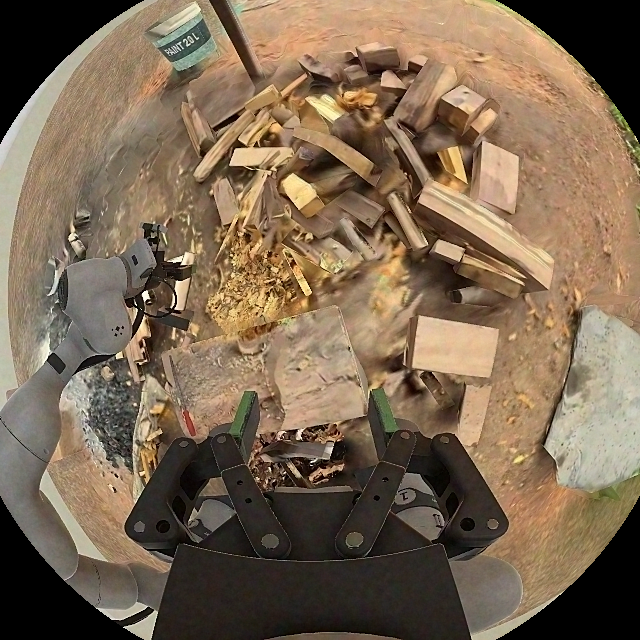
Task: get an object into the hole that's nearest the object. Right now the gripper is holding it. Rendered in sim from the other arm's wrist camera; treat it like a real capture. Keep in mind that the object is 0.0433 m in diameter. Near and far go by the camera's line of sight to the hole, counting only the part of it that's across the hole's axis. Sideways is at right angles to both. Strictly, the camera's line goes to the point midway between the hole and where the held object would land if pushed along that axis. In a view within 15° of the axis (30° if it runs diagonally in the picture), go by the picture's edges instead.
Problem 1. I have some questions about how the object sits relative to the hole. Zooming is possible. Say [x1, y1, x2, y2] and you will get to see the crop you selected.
[130, 240, 230, 340]
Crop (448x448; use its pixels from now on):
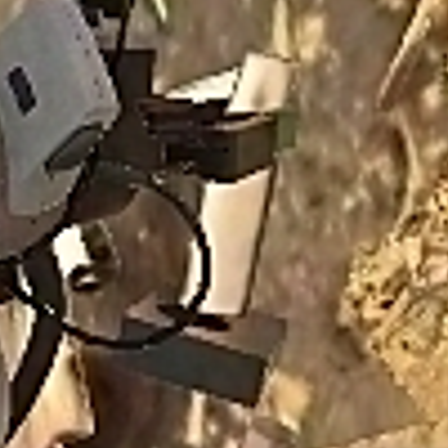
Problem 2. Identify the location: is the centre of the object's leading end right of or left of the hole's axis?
right
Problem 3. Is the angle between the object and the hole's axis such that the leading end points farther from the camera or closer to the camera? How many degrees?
closer, 4°
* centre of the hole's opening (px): [194, 317]
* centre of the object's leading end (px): [213, 308]
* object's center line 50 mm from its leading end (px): [230, 225]
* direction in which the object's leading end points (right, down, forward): [-0.24, 0.97, 0.05]
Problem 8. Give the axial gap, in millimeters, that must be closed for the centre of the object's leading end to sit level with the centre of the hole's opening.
Hard to tell at this size: probably 0 to 69 mm. A closer look would help.
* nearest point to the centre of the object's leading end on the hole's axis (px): [198, 300]
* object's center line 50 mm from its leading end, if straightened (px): [235, 227]
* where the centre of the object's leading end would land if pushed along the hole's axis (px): [208, 325]
